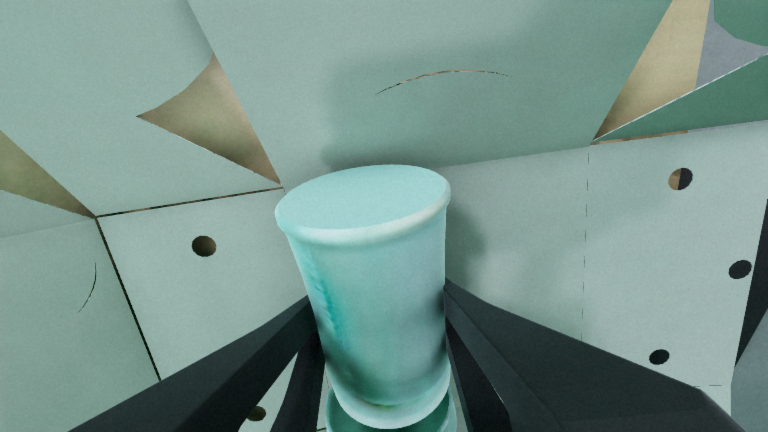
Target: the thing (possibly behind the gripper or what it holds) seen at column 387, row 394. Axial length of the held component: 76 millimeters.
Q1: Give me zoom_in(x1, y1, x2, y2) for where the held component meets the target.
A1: zoom_in(220, 22, 630, 432)
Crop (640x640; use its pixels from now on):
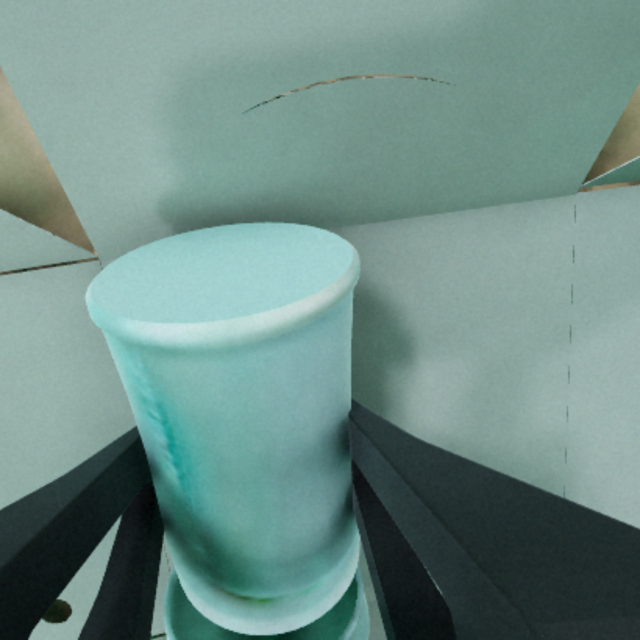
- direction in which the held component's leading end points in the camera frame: [0.12, 0.89, 0.43]
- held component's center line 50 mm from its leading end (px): x=240, y=377
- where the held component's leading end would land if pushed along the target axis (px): x=271, y=570
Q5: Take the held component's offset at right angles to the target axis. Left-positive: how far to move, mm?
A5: 2.9 mm
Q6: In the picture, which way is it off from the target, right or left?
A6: right
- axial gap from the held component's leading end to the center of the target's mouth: 10.3 mm
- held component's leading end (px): x=266, y=537
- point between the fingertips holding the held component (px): x=251, y=430
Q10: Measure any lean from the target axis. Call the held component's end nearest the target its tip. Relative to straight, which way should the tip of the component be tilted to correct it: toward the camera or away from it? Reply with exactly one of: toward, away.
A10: toward
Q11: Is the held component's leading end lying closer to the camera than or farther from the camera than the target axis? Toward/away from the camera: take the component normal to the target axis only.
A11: farther
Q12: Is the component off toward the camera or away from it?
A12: away
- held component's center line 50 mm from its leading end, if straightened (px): x=239, y=357
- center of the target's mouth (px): x=262, y=581
